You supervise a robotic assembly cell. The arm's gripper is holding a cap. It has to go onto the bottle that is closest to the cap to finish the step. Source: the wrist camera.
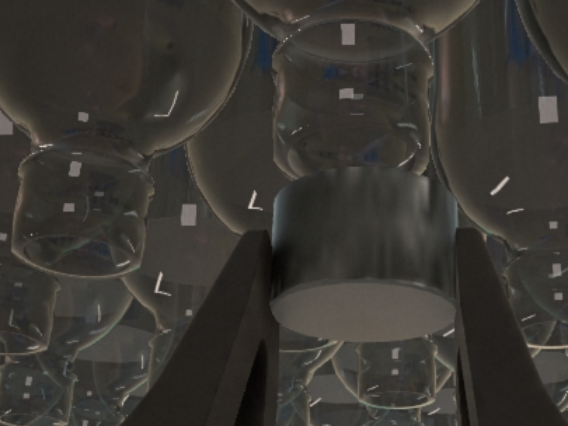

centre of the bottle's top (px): x=351, y=160
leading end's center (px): x=365, y=209
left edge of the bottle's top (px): x=272, y=159
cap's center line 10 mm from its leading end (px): x=365, y=270
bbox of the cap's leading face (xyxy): [274, 166, 457, 245]
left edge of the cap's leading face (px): x=273, y=208
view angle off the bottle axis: 61°
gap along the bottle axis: 9.1 mm
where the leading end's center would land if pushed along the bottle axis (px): x=366, y=157
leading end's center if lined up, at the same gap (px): x=350, y=212
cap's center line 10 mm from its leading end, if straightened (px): x=365, y=270
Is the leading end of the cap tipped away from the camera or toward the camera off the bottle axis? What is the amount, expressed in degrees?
toward, 1°
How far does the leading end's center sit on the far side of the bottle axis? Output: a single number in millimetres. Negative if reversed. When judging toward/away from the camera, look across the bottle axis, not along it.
-0.9
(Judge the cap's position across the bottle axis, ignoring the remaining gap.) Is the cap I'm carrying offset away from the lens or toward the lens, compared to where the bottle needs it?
It's offset toward the lens.
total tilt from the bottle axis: 1°
